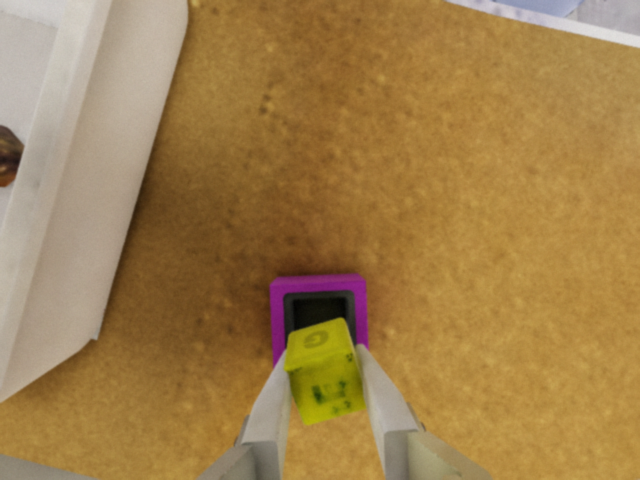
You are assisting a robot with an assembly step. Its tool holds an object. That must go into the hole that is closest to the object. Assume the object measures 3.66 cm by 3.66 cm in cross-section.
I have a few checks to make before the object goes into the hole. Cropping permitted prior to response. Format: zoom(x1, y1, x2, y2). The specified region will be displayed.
zoom(230, 260, 390, 420)
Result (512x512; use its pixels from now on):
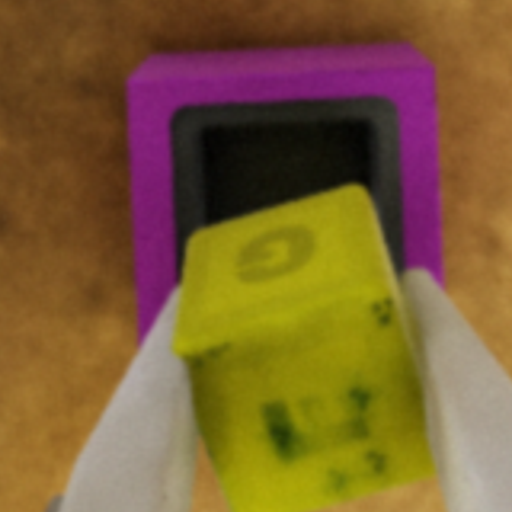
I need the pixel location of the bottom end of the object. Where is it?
(301, 282)
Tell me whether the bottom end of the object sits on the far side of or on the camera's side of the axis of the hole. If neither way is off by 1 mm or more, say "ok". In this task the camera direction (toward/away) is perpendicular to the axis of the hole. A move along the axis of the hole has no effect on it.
Far side
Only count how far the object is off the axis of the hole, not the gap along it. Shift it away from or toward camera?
Toward
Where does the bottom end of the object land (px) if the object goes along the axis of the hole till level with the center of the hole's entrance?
(299, 245)
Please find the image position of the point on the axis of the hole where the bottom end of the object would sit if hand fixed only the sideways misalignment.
(289, 247)
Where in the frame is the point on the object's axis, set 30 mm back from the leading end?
(308, 389)
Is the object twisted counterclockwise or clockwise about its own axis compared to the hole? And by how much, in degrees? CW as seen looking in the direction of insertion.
Counterclockwise, 15°
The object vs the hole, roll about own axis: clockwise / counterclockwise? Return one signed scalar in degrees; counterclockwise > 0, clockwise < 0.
15
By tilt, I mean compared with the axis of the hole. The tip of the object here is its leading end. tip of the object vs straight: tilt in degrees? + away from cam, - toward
-11°
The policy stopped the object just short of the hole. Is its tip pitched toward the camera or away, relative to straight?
Its tip is pitched toward the camera.
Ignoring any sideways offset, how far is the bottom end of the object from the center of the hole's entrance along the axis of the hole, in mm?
19.4 mm
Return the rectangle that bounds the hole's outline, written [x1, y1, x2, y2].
[191, 117, 385, 311]
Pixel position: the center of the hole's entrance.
(288, 214)
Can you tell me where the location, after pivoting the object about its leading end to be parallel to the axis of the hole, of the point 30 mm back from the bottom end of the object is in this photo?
(306, 357)
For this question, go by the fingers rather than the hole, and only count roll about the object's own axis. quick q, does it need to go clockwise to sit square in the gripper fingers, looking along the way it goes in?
yes
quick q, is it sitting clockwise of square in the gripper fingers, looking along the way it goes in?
no
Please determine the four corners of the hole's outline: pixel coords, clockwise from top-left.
(191, 125), (377, 117), (385, 302), (199, 311)
